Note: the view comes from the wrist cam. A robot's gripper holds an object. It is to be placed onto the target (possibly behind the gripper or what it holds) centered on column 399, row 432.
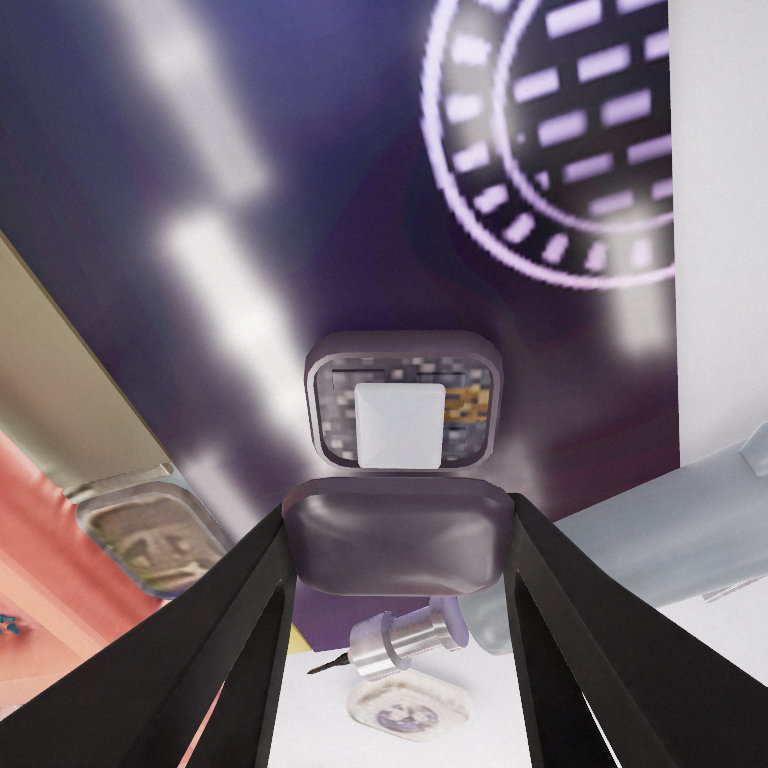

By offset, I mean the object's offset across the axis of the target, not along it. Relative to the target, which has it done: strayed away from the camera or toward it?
away
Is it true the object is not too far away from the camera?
No
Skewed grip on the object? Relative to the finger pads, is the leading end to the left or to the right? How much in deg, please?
0 degrees
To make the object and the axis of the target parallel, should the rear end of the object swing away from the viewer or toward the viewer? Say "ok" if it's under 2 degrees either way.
Toward
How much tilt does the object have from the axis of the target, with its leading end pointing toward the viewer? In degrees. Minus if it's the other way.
5
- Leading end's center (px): [398, 535]
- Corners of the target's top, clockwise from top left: [353, 389], [446, 390], [441, 471], [357, 470]
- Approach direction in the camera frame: [0.03, -0.58, 0.81]
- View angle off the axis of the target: 41 degrees
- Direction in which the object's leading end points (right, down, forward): [0.02, -0.65, 0.76]
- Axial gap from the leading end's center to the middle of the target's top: 26.5 mm
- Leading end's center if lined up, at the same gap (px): [398, 524]
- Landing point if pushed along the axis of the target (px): [399, 443]
